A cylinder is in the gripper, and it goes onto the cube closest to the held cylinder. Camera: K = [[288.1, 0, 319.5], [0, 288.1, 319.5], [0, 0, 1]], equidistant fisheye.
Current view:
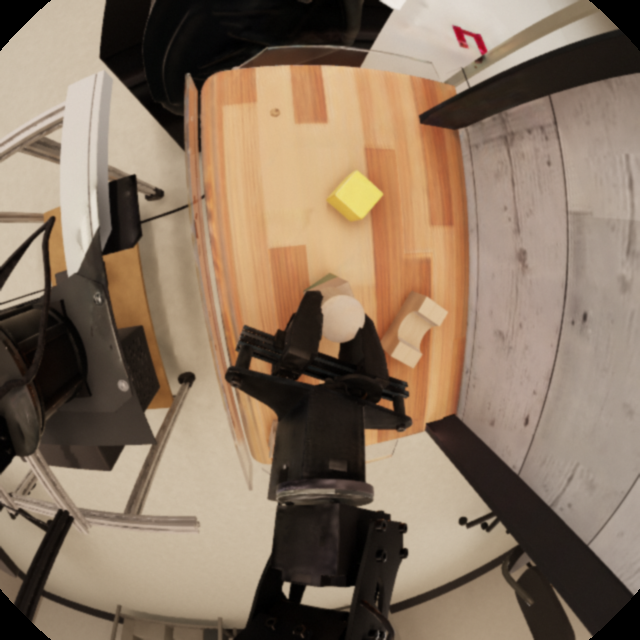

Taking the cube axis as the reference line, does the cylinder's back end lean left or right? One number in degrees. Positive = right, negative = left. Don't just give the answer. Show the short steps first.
Leading end at (329, 307)
20 mm back along its center line: (337, 315)
If it were straight, that would be at (337, 315)
The difference has a component of 0.3 px right
At about 1.64 px/mm, that's 0.3 / 1.64 = 0.2 mm
Its back end leans asin(0.2 / 20) = 1° that way, so its leading end points left
Answer: +1

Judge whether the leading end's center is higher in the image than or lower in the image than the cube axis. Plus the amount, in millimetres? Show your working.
Leading end at (329, 307), cube at (337, 310)
Gap along the axis ≈ 1.2 mm
Pushed straight on, it lands at (329, 307)
Its miss has a component of 3.4 px up in the image
Scale that way ≈ 1.46 px/mm
Offset = 3.4 / 1.46 = 2.3 mm
Answer: 2.3 mm higher

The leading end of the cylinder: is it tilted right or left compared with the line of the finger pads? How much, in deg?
0 deg

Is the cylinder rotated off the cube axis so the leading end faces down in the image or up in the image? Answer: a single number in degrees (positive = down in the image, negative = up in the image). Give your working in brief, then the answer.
Leading end at (329, 307)
20 mm back along its center line: (337, 315)
If it were straight, that would be at (337, 315)
The difference has a component of 0.1 px up in the image
At about 1.63 px/mm, that's 0.1 / 1.63 = 0.1 mm
Its back end leans asin(0.1 / 20) = 0° that way
Answer: 0

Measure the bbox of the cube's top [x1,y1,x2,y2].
[308, 281, 364, 338]

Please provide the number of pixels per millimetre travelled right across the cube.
1.5

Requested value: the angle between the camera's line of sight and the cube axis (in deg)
19

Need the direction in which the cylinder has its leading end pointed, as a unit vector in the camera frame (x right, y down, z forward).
[-0.19, -0.26, 0.95]
